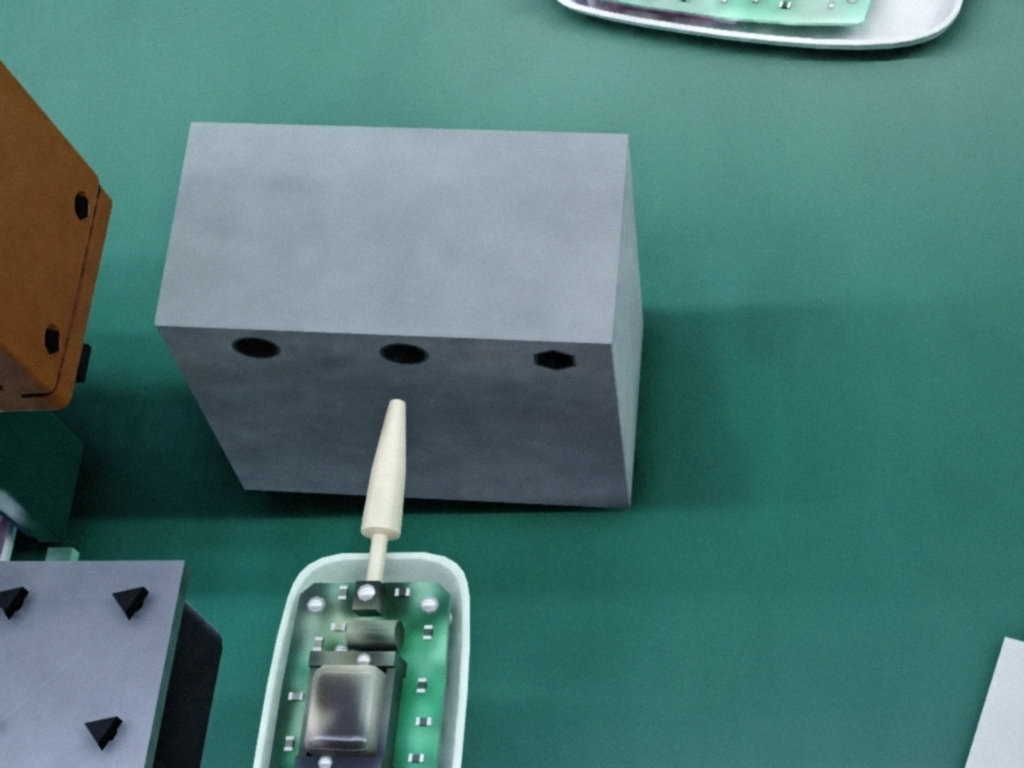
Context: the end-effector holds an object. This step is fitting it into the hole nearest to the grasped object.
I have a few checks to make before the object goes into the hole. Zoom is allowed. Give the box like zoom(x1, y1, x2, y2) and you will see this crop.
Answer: zoom(290, 280, 540, 530)
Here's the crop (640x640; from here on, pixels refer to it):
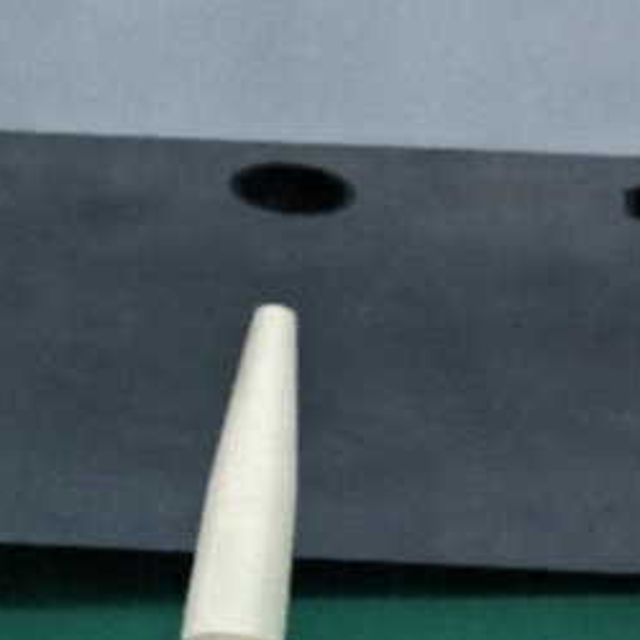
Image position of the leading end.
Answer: (275, 313)
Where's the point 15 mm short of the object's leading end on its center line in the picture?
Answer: (248, 517)
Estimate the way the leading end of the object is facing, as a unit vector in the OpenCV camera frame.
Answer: [0.10, -0.90, 0.42]
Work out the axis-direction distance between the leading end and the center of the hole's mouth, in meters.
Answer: 0.0103
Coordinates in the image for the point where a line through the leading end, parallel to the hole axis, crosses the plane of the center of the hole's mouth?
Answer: (292, 177)
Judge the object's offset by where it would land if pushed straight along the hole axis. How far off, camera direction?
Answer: 2.0 mm too close to the camera.
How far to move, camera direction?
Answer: 2.0 mm away from the camera.
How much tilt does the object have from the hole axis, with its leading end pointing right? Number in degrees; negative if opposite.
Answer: 0
